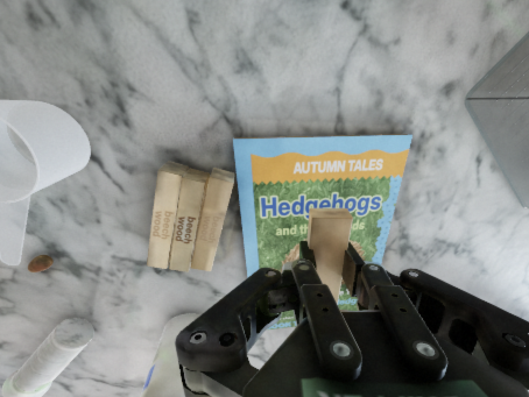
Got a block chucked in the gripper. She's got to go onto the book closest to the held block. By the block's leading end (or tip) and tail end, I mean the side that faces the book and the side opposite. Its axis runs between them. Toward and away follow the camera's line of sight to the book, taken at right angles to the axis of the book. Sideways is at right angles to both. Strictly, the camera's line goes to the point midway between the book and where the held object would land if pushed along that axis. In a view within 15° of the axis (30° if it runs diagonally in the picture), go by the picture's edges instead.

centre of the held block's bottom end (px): [322, 255]
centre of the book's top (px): [318, 251]
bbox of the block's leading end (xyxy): [302, 206, 347, 294]
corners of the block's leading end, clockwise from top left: [309, 206], [347, 207], [333, 294], [302, 293]
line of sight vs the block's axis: 35 degrees
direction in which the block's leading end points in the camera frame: [-0.01, -0.48, 0.88]
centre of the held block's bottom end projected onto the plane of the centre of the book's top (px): [311, 232]
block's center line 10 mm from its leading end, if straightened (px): [326, 263]
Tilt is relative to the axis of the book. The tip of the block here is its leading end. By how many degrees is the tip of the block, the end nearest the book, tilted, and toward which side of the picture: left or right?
7° to the right
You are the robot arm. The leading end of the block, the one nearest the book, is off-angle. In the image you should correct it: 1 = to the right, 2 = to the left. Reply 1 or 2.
2
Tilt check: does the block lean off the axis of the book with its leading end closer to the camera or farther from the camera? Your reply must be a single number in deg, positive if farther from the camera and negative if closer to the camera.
4
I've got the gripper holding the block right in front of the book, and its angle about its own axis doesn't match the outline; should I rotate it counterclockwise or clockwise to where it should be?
Rotate it 2° counterclockwise.
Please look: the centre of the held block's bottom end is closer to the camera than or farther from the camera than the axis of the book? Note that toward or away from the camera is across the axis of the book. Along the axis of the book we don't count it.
closer
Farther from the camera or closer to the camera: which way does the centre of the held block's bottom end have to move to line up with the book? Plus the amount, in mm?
22.1 mm farther
